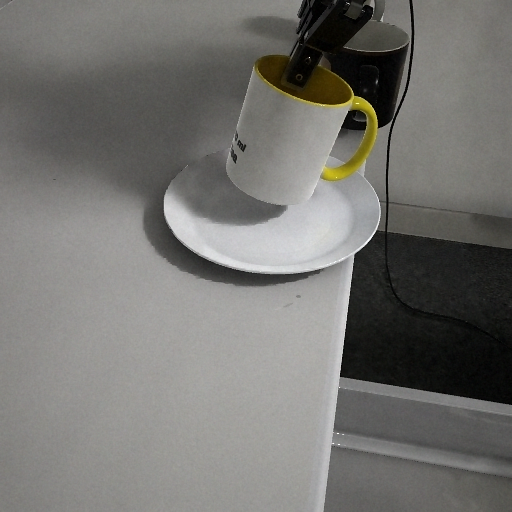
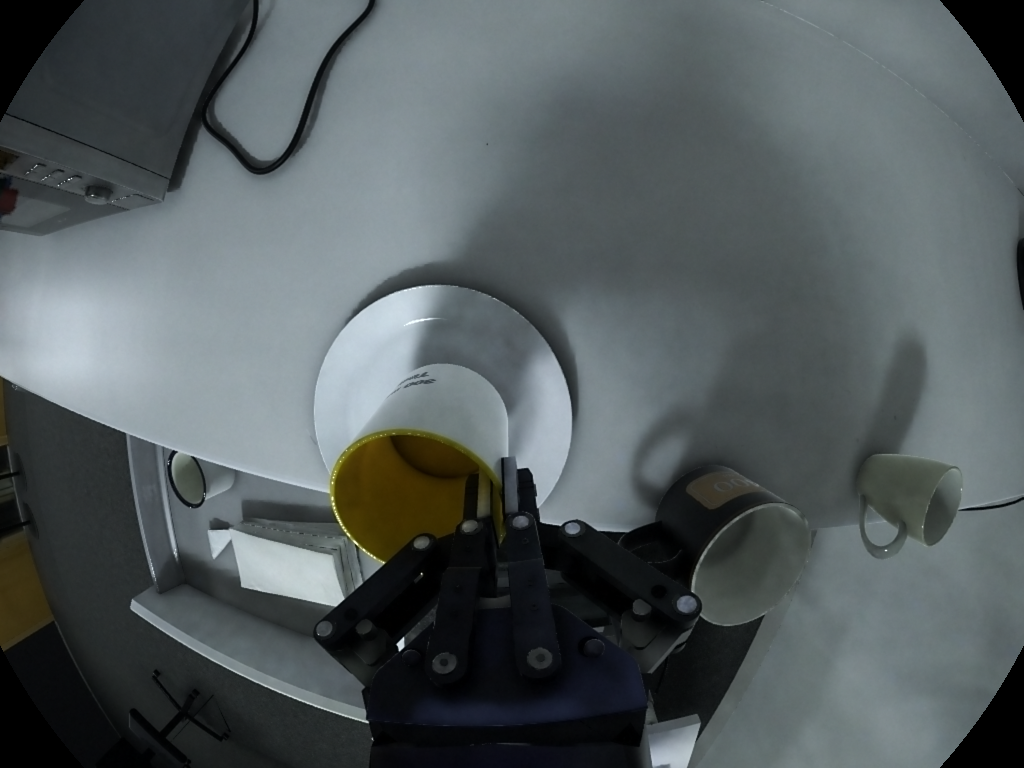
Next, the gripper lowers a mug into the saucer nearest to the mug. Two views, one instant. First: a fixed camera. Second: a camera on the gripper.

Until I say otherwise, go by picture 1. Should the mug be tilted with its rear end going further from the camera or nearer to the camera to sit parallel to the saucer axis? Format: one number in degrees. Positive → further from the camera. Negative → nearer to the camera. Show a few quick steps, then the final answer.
Leading end at [269, 178]
50 mm back along its center line: [287, 129]
If it were straight, that would be at [271, 127]
The difference has a component of 1.0 px further from the camera
At about 0.6 px/mm, that's 1.0 / 0.6 = 1.7 mm
Its rear end leans asin(1.7 / 50) = 2° that way, so its leading end points nearer to the camera
Answer: -2
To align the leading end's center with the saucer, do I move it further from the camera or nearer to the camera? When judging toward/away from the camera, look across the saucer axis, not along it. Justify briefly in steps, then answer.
Picture 1: leading end at [269, 178], saucer at [272, 199]
Picture 2: leading end at [446, 421], saucer at [434, 423]
Let g be the gap along the axis, d the offset away from picture 1's camera, and s the offset to the right in picture 1
s ≈ -3.4 mm
In picture 1 it looks 18.3 mm out along the axis: 0.81 g + 0.58 d = 18.3
In picture 2 it looks -6.9 mm out along the axis: 0.3 g - 0.79 d + 0.54 s = -6.9
Solving: g = 14.2 mm, d = 11.8 mm
Answer: Nearer
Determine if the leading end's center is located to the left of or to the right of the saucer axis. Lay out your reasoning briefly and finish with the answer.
Leading end at [269, 178], saucer at [272, 199]
Gap along the axis ≈ 14.1 mm
Pushed straight in, it lands at [268, 191]
Its miss has a component of 3.8 px to the left
Scale that way ≈ 1.13 px/mm
Offset = 3.8 / 1.13 = 3.4 mm
Answer: Left
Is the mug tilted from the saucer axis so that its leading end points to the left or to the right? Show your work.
Leading end at [269, 178]
50 mm back along its center line: [287, 129]
If it were straight, that would be at [271, 127]
The difference has a component of 15.7 px to the right
At about 1.21 px/mm, that's 15.7 / 1.21 = 13.0 mm
Its rear end leans asin(13.0 / 50) = 15° that way, so its leading end points to the left
Answer: Left
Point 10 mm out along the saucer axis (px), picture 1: [272, 190]
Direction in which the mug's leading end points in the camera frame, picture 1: [-0.28, 0.74, 0.61]
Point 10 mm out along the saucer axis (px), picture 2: [430, 426]
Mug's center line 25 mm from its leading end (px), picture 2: [440, 439]
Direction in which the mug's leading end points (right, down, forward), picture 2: [0.00, -0.34, 0.94]
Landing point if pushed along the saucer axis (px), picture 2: [450, 418]
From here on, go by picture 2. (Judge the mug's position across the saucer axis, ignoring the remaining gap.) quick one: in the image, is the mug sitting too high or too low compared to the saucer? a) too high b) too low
a
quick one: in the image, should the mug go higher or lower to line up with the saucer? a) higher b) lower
b
